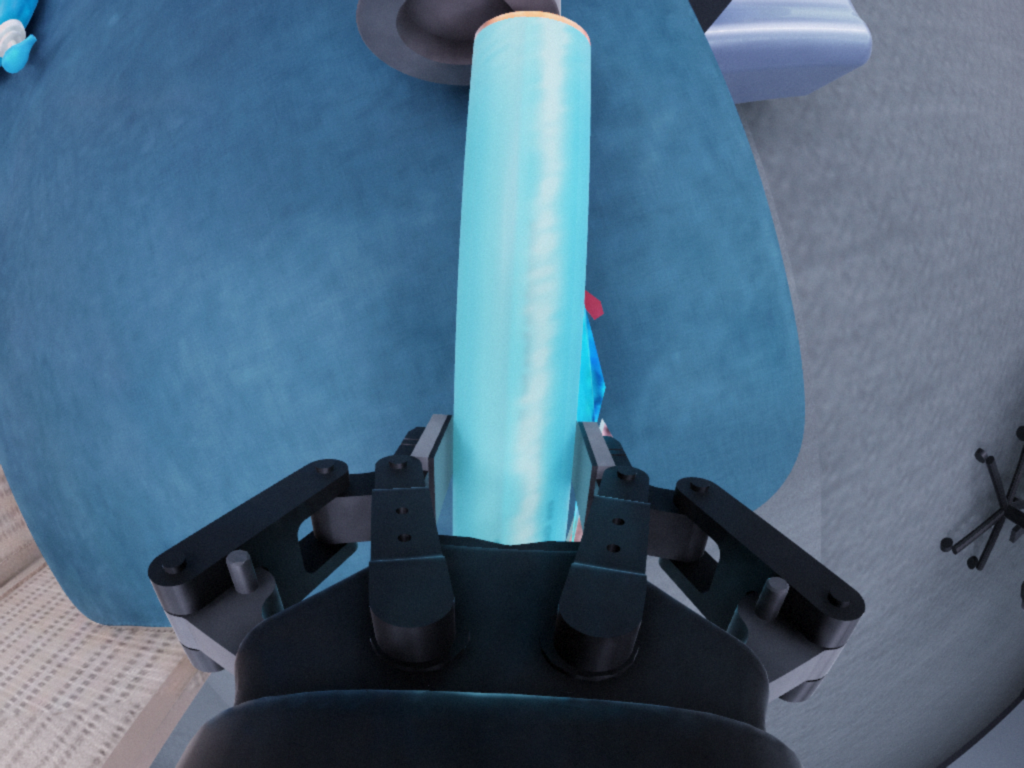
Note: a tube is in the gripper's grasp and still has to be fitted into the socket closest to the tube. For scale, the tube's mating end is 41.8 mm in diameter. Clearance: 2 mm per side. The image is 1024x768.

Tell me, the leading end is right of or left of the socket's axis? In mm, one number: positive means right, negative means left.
28
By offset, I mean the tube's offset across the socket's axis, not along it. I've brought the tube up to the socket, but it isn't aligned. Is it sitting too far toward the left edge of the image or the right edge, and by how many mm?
The right edge, 28 mm
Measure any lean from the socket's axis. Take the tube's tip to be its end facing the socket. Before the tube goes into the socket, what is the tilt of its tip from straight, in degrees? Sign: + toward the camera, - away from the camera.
+11°
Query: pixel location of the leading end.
(532, 41)
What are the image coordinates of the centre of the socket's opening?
(456, 27)
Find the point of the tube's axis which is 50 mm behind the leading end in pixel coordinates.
(526, 162)
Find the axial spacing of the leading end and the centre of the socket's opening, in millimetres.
7 mm
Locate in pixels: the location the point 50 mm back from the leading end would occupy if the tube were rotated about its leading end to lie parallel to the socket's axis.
(526, 150)
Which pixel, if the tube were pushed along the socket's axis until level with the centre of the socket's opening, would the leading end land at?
(533, 29)
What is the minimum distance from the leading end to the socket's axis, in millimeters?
28 mm
